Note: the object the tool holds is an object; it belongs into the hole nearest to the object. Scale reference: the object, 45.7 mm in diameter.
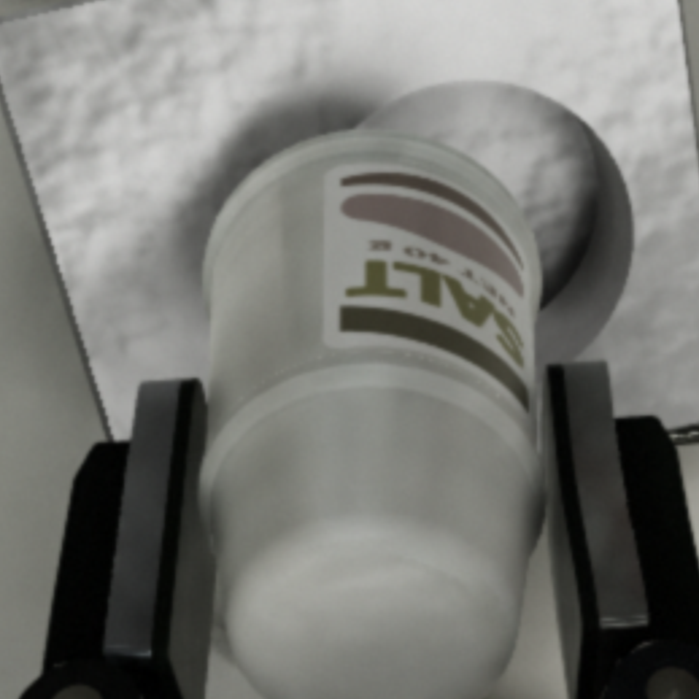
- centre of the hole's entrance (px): x=468, y=247
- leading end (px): x=371, y=283
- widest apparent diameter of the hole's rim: 334 px
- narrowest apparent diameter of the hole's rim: 316 px
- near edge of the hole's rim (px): x=425, y=87
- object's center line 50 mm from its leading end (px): x=366, y=519
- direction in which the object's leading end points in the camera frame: [0.02, -0.57, 0.82]
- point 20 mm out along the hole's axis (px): x=485, y=287
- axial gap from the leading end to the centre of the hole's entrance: 19.8 mm
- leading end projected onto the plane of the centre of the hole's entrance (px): x=365, y=244
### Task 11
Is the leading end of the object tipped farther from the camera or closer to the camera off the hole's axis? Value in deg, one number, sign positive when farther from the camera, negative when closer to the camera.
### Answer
-12
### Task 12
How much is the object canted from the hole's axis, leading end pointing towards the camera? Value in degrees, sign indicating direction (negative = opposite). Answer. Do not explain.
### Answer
12
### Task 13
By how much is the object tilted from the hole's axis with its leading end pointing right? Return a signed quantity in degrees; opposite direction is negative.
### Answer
7
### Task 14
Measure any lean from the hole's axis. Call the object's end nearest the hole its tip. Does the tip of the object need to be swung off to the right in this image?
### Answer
No.
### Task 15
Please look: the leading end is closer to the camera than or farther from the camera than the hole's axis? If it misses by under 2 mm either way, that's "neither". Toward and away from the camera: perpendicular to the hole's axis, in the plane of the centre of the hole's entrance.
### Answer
closer
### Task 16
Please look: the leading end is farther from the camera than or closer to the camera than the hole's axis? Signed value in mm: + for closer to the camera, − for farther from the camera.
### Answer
5.1
